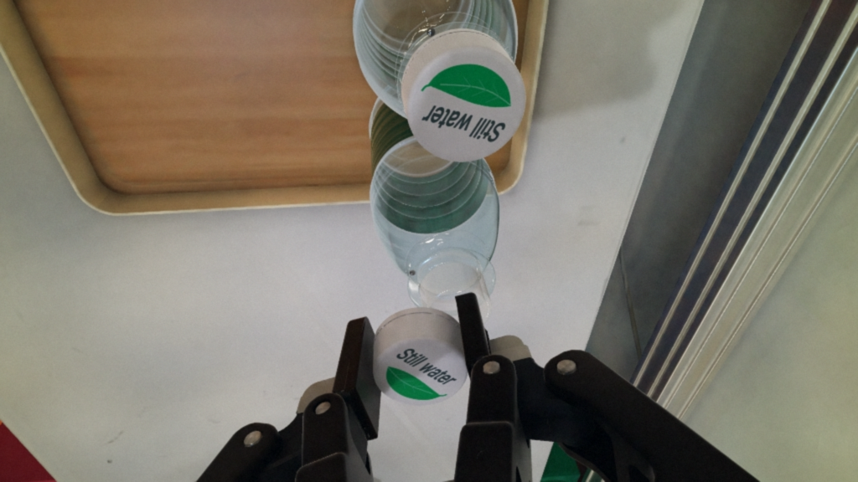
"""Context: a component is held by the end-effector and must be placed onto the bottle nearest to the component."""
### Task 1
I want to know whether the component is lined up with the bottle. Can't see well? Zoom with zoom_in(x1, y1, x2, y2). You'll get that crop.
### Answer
zoom_in(290, 220, 540, 470)
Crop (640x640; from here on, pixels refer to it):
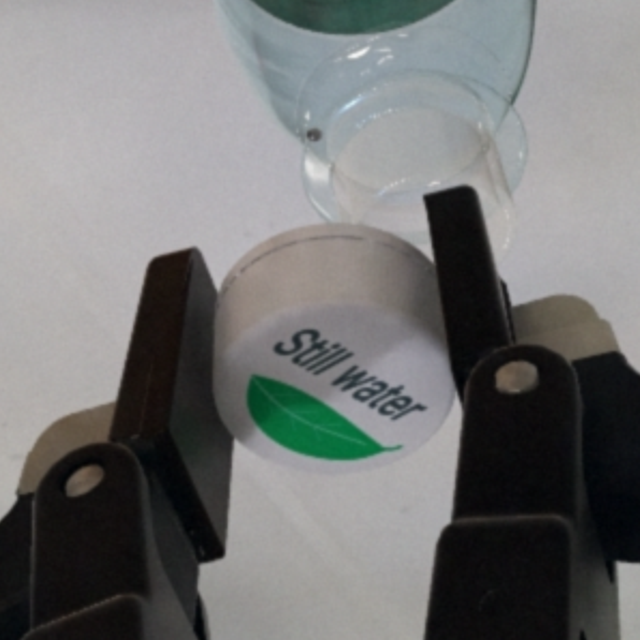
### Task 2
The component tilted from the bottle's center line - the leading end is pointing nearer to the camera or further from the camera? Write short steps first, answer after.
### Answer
Leading end at (332, 313)
10 mm back along its center line: (334, 365)
If it were straight, that would be at (339, 371)
The difference has a component of 5.8 px nearer to the camera
At about 4.77 px/mm, that's 5.8 / 4.77 = 1.2 mm
Its rear end leans asin(1.2 / 10) = 7° that way, so its leading end points further from the camera
Answer: further
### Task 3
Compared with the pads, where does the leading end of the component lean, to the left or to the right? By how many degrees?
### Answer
1° right
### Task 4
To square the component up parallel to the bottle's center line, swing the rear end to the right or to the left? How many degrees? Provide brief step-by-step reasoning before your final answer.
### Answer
Leading end at (332, 313)
10 mm back along its center line: (334, 365)
If it were straight, that would be at (339, 371)
The difference has a component of 3.7 px to the left
At about 7.51 px/mm, that's 3.7 / 7.51 = 0.5 mm
Its rear end leans asin(0.5 / 10) = 3° that way, so its leading end points to the right
Answer: 3° right
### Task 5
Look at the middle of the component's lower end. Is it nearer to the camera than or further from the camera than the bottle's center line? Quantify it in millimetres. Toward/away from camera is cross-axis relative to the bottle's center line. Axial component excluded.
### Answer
4.6 mm further
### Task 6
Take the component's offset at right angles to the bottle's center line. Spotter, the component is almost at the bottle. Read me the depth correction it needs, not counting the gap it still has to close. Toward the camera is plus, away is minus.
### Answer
+4.6 mm
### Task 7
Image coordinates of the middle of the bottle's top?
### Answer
(431, 239)
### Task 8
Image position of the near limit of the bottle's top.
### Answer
(423, 174)
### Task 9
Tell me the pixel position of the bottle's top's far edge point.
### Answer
(438, 298)
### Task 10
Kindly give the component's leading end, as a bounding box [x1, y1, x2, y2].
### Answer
[215, 221, 449, 396]
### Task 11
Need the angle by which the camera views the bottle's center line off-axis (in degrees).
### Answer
47
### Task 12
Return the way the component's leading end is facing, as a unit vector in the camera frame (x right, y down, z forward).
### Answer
[-0.04, -0.51, 0.86]
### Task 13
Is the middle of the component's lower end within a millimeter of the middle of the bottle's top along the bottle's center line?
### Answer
no
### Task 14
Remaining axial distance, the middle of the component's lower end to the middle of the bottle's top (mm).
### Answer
6.5 mm
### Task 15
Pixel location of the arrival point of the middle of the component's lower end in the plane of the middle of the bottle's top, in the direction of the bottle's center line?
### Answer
(328, 278)
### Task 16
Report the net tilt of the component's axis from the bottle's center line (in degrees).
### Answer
8
